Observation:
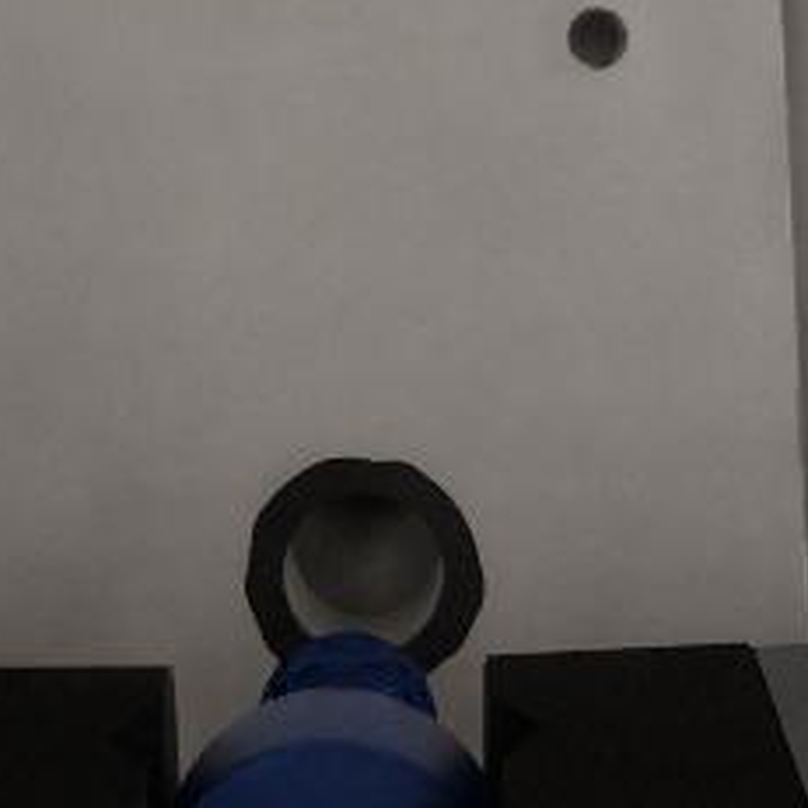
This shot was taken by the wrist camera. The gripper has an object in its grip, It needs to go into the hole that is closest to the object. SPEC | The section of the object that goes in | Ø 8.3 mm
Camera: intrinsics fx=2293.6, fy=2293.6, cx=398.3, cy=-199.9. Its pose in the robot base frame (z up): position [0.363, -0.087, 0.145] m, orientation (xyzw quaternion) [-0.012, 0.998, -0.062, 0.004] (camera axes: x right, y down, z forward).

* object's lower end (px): (347, 721)
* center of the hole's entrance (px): (363, 575)
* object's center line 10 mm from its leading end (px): (341, 782)
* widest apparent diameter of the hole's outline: 167 px
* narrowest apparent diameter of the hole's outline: 160 px
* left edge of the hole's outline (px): (282, 575)
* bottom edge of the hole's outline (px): (363, 659)
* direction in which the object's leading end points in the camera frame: [0.00, 0.14, 0.99]
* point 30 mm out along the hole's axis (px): (346, 727)
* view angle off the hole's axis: 11.7°

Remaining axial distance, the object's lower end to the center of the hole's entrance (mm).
Can't tell exactly from nearly end-on: about 9 to 24 mm. A side view would settle it.
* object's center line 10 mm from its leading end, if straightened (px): (340, 788)
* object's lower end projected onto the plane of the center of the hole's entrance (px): (358, 616)

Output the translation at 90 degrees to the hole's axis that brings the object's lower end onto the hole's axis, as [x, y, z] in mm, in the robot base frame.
[-0.2, -2.2, 0.0]

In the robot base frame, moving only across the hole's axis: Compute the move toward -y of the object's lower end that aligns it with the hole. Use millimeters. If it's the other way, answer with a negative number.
+2.2

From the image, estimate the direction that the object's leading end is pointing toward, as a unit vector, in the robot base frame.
[0.01, 0.02, -1.00]

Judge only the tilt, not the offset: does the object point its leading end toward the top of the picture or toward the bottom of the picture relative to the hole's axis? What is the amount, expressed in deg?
down, 1.3°

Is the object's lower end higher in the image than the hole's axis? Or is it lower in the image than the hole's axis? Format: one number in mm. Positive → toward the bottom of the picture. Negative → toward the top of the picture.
+2.2

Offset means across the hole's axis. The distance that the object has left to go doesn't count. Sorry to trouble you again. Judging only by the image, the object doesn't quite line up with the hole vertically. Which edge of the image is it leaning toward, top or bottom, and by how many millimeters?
Bottom, 2.2 mm

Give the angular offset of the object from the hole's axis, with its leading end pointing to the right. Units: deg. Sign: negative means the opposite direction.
-0.4

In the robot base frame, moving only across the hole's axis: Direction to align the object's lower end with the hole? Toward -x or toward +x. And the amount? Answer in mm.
-x, 0.2 mm
